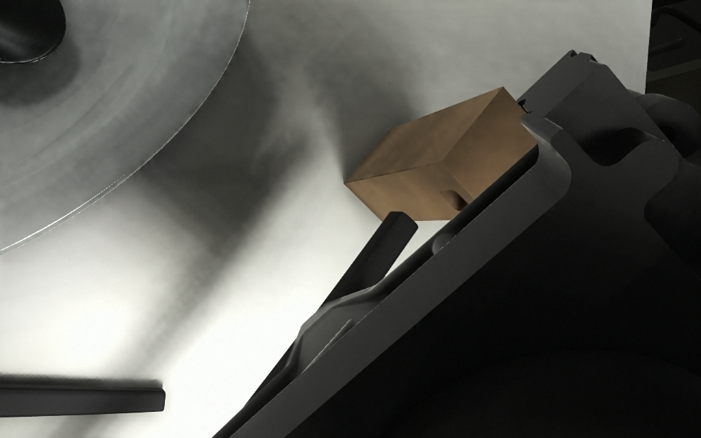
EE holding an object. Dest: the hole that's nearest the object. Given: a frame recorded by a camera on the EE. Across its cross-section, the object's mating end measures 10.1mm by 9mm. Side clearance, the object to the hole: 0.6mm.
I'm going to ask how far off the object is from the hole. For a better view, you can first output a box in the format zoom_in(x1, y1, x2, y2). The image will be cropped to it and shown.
zoom_in(340, 110, 530, 300)
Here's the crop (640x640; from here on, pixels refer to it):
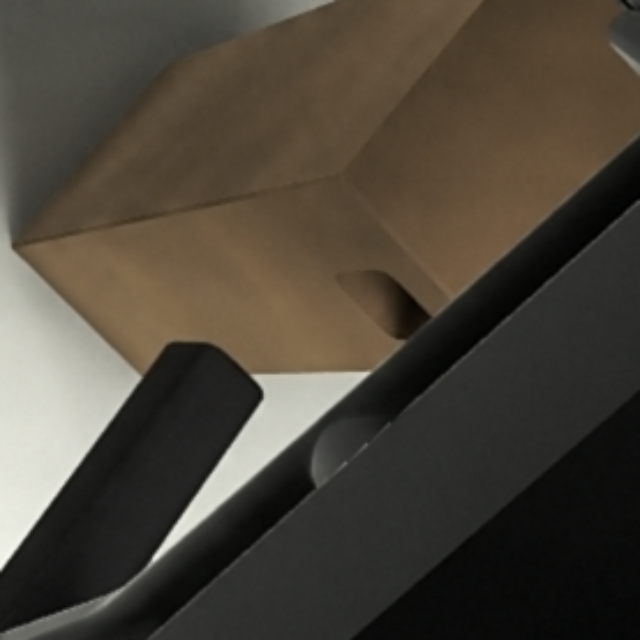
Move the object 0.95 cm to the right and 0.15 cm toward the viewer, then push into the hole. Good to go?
No. Swing the object's rear end 3° to the left, pivoting on its leading end. Turn it 6° anticlockwise, as seen from its rear end. Then make that move, and push it straight in.
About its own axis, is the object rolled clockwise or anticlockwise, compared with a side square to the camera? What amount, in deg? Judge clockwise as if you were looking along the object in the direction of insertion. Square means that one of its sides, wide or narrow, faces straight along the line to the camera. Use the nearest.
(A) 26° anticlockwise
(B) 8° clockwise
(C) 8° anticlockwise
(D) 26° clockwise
D
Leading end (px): [219, 365]
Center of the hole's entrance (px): [389, 305]
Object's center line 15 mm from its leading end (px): [134, 483]
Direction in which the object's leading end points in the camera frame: [0.58, -0.77, 0.26]
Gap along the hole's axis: 1.56 cm
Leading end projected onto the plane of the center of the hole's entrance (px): [311, 252]
